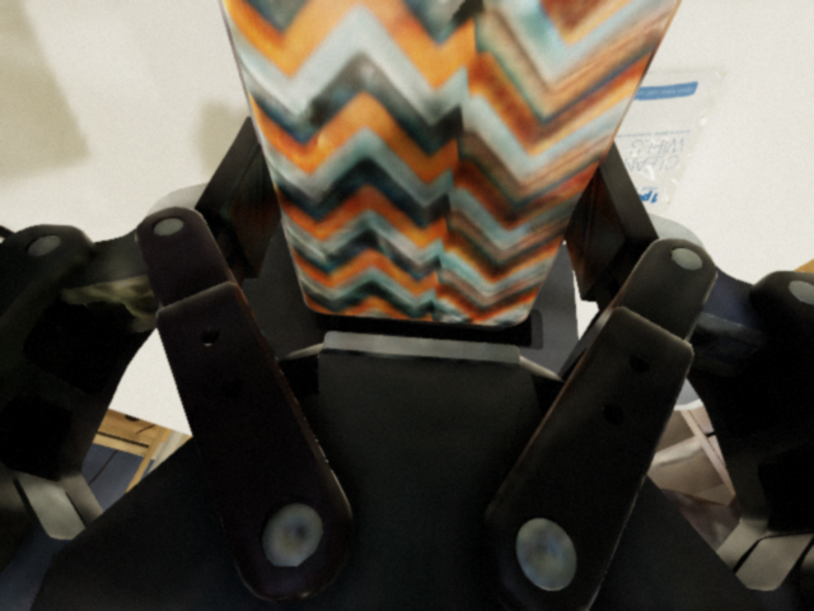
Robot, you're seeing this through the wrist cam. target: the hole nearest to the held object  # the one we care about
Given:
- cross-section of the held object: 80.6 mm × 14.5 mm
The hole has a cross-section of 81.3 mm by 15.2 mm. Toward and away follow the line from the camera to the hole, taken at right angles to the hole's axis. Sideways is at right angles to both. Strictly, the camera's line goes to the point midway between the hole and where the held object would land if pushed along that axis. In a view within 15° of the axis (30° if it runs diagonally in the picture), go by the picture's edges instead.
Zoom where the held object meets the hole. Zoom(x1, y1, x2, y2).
zoom(190, 0, 690, 500)
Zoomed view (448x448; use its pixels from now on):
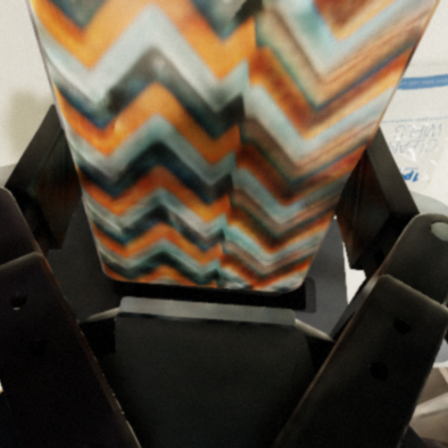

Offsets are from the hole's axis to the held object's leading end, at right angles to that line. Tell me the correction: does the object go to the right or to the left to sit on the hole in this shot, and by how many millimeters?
To the right, 8 millimeters

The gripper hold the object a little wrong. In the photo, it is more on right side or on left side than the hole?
Left side

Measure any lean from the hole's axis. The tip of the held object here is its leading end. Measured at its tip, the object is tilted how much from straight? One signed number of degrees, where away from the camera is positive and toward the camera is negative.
-16.5°

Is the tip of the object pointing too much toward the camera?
Yes

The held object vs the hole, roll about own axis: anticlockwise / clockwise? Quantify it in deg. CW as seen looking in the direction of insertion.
0.5 deg clockwise

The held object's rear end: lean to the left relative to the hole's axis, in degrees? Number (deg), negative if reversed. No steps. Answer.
10.0

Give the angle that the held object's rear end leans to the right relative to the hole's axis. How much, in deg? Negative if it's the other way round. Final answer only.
-10.0

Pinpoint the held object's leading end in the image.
(201, 274)

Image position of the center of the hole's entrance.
(217, 285)

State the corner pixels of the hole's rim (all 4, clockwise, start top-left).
(128, 260), (305, 278), (306, 310), (123, 293)

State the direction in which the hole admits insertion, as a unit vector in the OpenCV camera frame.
[-0.09, 0.32, 0.94]

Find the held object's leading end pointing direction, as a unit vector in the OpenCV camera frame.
[-0.04, 0.61, 0.79]

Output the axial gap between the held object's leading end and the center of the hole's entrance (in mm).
7

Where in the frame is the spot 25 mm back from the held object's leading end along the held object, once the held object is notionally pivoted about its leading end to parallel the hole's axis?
(209, 252)

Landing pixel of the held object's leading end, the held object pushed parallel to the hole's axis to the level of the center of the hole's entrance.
(200, 279)
